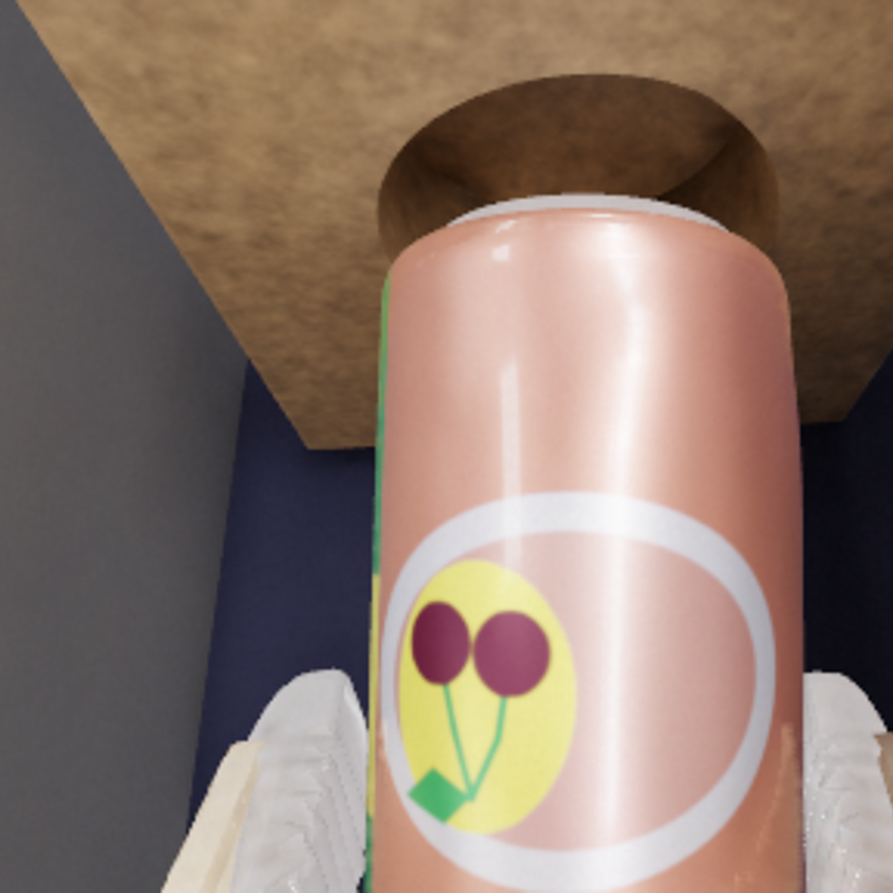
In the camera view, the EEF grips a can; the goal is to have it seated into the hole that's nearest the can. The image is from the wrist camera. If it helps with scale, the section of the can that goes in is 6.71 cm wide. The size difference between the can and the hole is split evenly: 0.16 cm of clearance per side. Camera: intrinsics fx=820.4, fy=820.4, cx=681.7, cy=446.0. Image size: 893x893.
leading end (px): (592, 258)
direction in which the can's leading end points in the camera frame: [-0.01, -0.99, 0.13]
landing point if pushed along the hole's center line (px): (588, 217)
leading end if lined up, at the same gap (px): (590, 275)

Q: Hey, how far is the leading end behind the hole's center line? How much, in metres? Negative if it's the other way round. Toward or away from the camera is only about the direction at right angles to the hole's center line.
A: -0.0046

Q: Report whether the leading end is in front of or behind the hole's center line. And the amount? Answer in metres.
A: 0.0046 m in front

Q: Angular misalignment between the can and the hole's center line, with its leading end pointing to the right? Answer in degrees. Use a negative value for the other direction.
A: 5

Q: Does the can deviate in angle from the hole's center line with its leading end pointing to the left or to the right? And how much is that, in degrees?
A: 5° right
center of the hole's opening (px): (586, 235)
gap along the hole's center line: 0.0087 m
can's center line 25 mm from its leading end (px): (592, 404)

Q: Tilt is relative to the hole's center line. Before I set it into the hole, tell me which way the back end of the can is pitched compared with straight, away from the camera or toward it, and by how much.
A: Away from the camera by 17°
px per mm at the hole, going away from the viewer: 3.7
